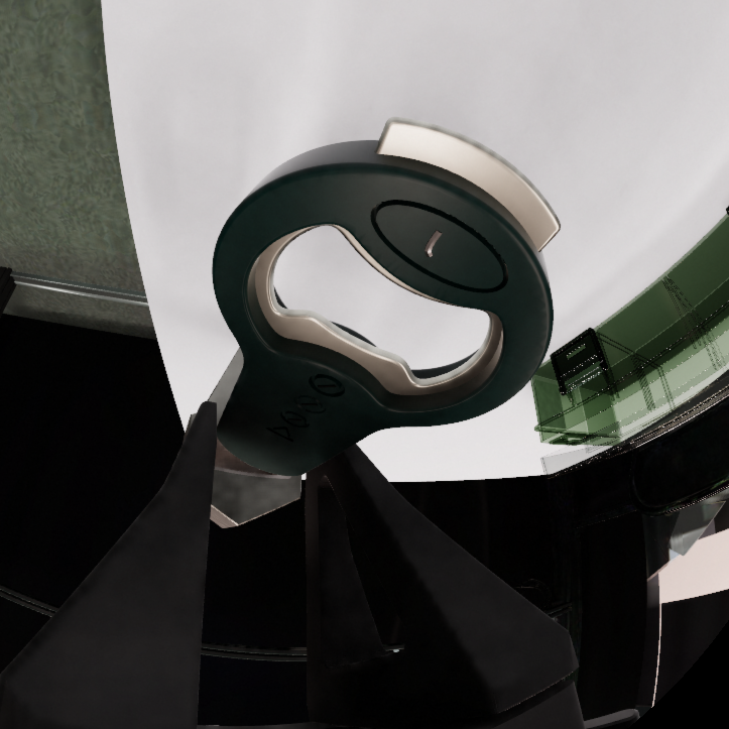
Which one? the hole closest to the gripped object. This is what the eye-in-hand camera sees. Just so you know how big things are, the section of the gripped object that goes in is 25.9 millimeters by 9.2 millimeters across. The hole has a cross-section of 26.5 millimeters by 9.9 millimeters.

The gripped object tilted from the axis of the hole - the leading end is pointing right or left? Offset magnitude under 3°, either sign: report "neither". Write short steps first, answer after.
Leading end at (254, 452)
50 mm back along its center line: (319, 383)
If it were straight, that would be at (322, 387)
The difference has a component of 3.1 px left
At about 5.19 px/mm, that's 3.1 / 5.19 = 0.6 mm
Its back end leans asin(0.6 / 50) = 1° that way, so its leading end points right
Answer: neither
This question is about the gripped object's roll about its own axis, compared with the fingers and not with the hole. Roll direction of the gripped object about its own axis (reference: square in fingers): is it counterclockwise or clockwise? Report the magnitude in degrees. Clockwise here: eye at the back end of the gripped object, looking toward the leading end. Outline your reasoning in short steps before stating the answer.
Across its leading end, its midline runs from (236, 442) to (273, 461)
Square in the fingers, that would run from (234, 449) to (274, 454)
So it's rolled about 21° clockwise
Answer: 21° clockwise
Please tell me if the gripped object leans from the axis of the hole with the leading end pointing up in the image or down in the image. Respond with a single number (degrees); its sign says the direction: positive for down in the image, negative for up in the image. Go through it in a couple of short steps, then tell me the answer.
Leading end at (254, 452)
50 mm back along its center line: (319, 383)
If it were straight, that would be at (322, 387)
The difference has a component of 4.3 px up in the image
At about 5.12 px/mm, that's 4.3 / 5.12 = 0.8 mm
Its back end leans asin(0.8 / 50) = 1° that way, so its leading end points down in the image
Answer: 1
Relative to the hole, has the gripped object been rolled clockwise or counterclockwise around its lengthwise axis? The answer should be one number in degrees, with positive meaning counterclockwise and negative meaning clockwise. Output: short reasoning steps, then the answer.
Across its leading end, its midline runs from (236, 442) to (273, 461)
Matched to the hole, that would run from (234, 448) to (274, 455)
So it's rolled about 20° clockwise
Answer: -20
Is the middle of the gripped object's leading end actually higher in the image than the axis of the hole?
no
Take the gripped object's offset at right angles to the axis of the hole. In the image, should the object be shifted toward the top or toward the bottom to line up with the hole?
Toward the top
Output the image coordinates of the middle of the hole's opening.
(245, 457)
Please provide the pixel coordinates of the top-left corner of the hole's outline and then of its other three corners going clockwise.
(207, 436), (285, 449), (283, 477), (202, 465)
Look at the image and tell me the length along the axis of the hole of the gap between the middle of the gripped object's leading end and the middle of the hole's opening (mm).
15.0
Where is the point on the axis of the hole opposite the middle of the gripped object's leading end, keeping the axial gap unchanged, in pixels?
(256, 446)
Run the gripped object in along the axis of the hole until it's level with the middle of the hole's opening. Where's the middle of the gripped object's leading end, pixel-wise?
(243, 462)
